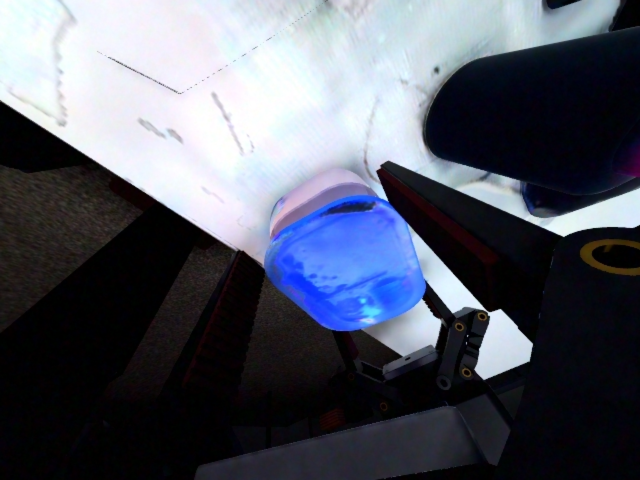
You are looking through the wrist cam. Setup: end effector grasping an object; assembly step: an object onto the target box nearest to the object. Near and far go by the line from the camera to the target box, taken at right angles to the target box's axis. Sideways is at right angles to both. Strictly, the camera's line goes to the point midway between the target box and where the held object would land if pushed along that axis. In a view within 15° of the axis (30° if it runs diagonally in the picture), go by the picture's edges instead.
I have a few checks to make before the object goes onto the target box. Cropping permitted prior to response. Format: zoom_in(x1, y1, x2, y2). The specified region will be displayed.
zoom_in(180, 110, 440, 370)
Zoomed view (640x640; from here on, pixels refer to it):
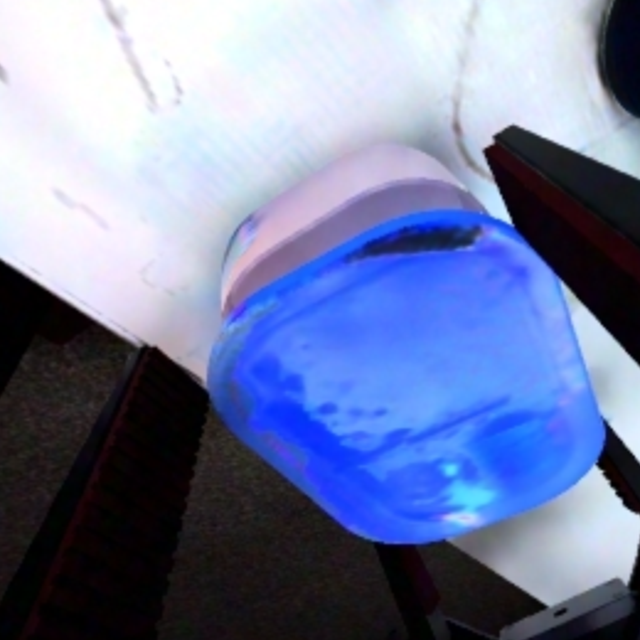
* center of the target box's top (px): (404, 364)
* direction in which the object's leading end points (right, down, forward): [-0.10, -0.61, 0.79]
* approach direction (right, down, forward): [-0.19, -0.58, 0.79]
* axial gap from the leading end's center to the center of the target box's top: 24.7 mm
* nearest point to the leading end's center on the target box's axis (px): (427, 415)
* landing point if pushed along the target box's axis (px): (402, 364)
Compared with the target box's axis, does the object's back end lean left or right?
left
